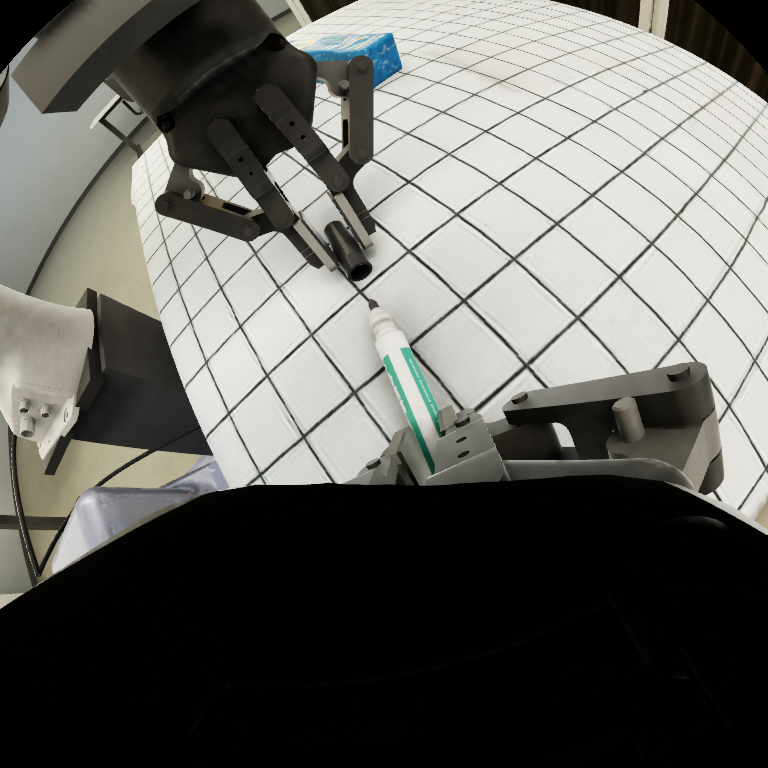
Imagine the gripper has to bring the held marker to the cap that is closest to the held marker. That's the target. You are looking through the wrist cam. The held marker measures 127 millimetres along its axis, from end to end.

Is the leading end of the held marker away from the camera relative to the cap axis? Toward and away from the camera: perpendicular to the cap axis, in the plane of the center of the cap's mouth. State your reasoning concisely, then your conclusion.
Leading end at (370, 299), cap at (360, 272)
Gap along the axis ≈ 23.5 mm
Pushed straight in, it lands at (352, 269)
Its miss has a component of 5.8 px toward the camera
Scale that way ≈ 1.09 px/mm
Offset = 5.8 / 1.09 = 5.3 mm
So: no
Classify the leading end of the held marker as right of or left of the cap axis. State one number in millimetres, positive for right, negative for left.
-2.9
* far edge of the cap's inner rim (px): (363, 277)
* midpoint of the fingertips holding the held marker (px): (434, 443)
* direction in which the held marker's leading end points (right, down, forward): [-0.37, -0.86, 0.35]
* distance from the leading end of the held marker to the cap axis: 6.1 mm
